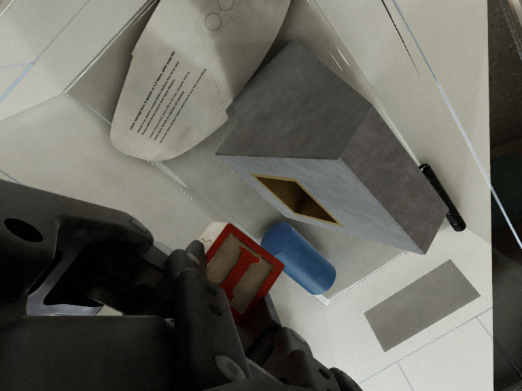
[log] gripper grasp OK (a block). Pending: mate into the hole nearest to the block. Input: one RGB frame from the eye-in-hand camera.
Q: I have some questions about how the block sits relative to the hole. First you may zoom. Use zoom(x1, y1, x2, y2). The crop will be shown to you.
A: zoom(180, 100, 400, 320)
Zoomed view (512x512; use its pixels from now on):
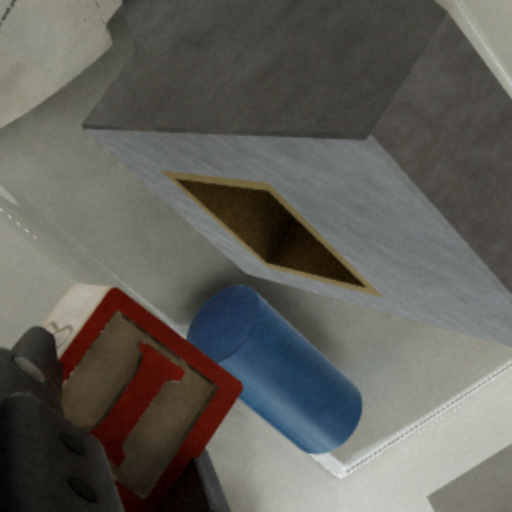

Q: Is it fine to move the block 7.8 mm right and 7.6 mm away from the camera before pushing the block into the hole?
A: No. Turn the block 15 degrees clockwise, as seen from its tail end. Then make that move, and push it straight in.

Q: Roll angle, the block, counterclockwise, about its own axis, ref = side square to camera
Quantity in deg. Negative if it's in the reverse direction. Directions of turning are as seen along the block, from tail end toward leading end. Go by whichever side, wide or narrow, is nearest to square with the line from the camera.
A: -17

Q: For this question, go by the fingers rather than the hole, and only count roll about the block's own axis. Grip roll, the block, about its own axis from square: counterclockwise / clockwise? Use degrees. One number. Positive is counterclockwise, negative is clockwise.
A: -5
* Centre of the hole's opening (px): (267, 231)
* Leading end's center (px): (154, 329)
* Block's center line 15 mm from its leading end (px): (106, 397)
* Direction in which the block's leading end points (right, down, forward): [0.56, -0.79, 0.24]
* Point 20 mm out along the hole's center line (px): (213, 314)
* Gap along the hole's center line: 29.7 mm
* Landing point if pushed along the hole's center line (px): (239, 200)
